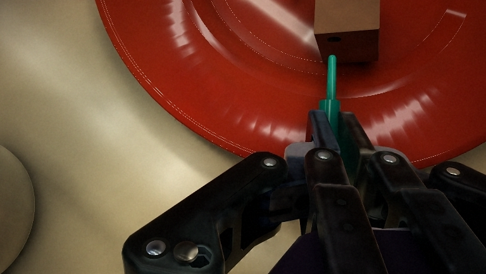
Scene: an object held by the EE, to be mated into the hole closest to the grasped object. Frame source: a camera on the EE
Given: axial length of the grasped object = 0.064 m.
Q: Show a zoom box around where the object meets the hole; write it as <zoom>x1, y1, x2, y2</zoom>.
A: <zoom>270, 10, 380, 120</zoom>
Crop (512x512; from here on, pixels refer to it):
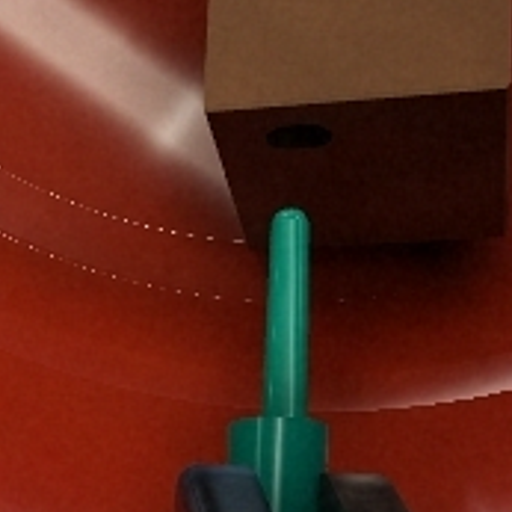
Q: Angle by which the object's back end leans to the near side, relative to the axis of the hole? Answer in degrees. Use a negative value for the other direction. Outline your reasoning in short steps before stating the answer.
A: If it were straight, the object would be seen about 66° from end-on
It's seen about 71° from end-on
Its back end leans 71 - 66 = 5° to the far side, so its leading end points to the near side
=> -5
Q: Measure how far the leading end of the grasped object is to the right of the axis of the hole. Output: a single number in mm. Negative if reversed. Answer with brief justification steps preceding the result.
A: Leading end at [290, 211], hole at [298, 136]
Gap along the axis ≈ 9.2 mm
Pushed straight in, it lands at [293, 126]
Its miss has a component of 5.4 px left
Scale that way ≈ 10.14 px/mm
Offset = 5.4 / 10.14 = 0.5 mm
=> -0.5
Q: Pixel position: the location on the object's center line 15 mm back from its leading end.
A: [286, 358]
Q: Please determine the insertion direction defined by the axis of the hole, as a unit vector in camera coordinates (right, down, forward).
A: [0.09, -0.98, 0.20]
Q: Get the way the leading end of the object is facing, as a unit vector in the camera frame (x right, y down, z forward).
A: [0.05, -0.99, 0.11]
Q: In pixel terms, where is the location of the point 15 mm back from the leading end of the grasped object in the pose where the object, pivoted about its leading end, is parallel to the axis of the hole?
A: [284, 353]
